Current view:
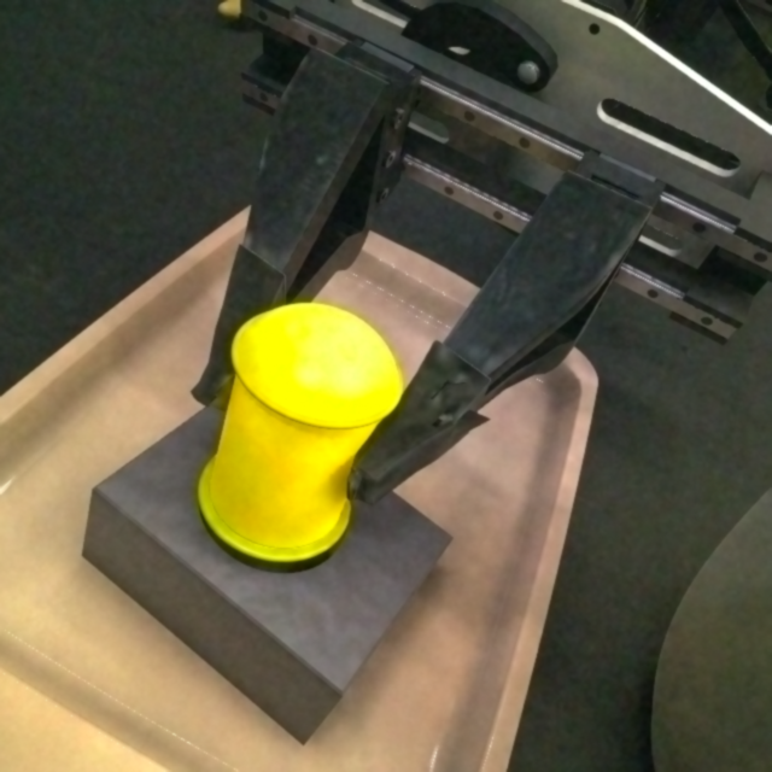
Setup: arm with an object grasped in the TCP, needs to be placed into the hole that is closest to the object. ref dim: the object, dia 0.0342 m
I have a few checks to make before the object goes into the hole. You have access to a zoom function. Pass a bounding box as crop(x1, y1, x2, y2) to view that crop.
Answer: crop(40, 200, 500, 660)
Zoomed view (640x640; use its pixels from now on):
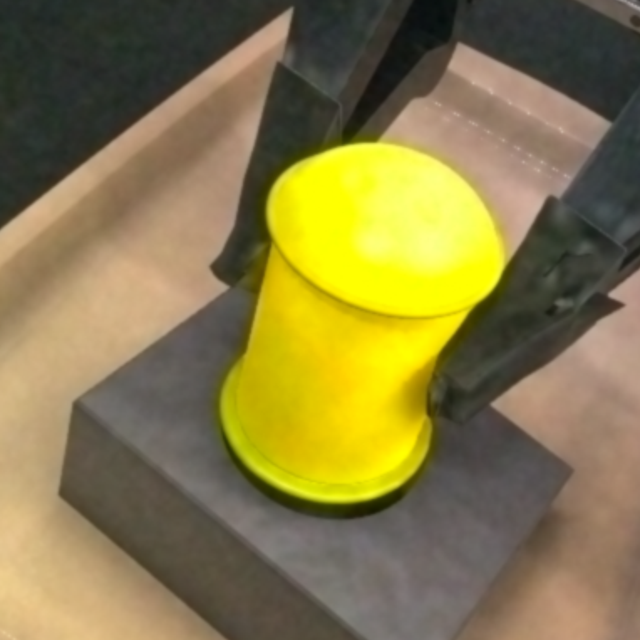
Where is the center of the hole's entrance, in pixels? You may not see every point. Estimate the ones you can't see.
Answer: (327, 423)
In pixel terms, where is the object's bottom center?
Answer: (327, 415)
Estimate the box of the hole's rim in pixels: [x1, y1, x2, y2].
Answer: [220, 339, 428, 519]
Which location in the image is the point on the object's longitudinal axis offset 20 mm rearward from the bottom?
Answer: (354, 331)
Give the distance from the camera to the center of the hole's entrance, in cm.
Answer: 17.6 cm
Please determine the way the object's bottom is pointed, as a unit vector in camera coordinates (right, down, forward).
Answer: [-0.30, 0.72, 0.63]
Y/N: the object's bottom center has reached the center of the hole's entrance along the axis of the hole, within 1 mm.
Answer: No
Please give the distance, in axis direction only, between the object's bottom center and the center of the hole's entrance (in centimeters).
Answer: 0.45
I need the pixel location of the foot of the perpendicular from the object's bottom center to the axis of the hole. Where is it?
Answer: (334, 408)
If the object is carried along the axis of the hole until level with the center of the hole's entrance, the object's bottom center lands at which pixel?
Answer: (320, 430)
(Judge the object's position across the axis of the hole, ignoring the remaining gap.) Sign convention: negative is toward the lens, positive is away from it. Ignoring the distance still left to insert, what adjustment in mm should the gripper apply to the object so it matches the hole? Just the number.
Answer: 1.9
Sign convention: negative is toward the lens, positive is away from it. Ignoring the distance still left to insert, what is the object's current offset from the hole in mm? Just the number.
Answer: -1.9
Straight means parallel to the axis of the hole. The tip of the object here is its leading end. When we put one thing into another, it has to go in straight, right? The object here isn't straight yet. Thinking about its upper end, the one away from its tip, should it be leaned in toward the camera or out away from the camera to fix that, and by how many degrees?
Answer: In toward the camera, 3 degrees.
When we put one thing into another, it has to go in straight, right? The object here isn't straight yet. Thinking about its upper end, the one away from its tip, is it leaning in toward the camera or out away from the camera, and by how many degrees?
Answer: Out away from the camera, 3 degrees.
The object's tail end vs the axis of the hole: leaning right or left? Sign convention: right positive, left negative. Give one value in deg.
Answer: -4
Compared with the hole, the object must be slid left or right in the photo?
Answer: Right
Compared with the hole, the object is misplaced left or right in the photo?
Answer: Left
